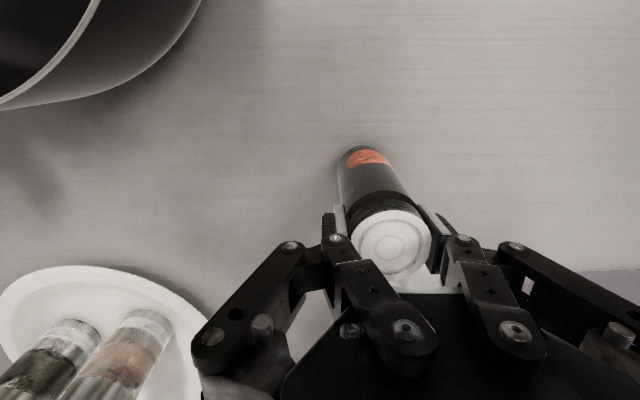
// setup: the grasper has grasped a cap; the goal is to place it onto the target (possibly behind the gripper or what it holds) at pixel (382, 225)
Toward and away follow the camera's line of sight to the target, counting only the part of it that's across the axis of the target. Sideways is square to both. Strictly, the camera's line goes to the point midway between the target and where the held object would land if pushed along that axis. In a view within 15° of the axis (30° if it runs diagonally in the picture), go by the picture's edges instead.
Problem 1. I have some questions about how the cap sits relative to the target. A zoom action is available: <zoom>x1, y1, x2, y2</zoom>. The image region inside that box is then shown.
<zoom>300, 120, 460, 280</zoom>
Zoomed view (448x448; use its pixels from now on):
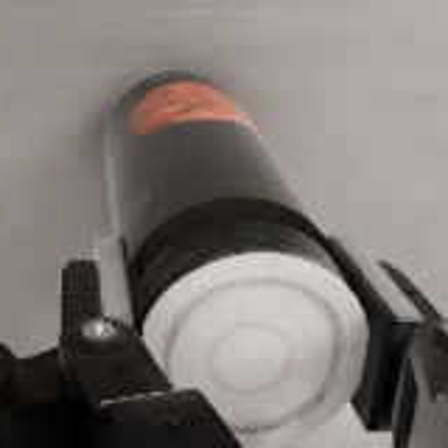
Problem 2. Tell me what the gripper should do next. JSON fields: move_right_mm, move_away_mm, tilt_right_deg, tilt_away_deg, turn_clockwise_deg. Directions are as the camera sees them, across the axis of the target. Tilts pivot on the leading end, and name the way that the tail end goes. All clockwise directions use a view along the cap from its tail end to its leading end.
{"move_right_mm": 0.4, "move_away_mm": -3.6, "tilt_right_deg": -1, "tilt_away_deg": 0, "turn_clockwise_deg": 0}
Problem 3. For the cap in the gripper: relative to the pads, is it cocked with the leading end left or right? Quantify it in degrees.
0°
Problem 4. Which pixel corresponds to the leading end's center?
[236, 319]
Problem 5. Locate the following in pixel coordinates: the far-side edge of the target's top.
[259, 380]
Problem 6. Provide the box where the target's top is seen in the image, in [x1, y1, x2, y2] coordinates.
[121, 196, 339, 385]
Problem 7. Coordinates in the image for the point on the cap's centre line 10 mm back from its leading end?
[247, 350]
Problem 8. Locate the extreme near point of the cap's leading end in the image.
[203, 227]
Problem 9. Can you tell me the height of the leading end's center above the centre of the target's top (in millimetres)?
2
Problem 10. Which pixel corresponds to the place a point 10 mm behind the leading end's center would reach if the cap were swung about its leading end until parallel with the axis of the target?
[246, 350]
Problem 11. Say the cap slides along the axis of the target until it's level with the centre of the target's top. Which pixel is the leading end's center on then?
[233, 312]
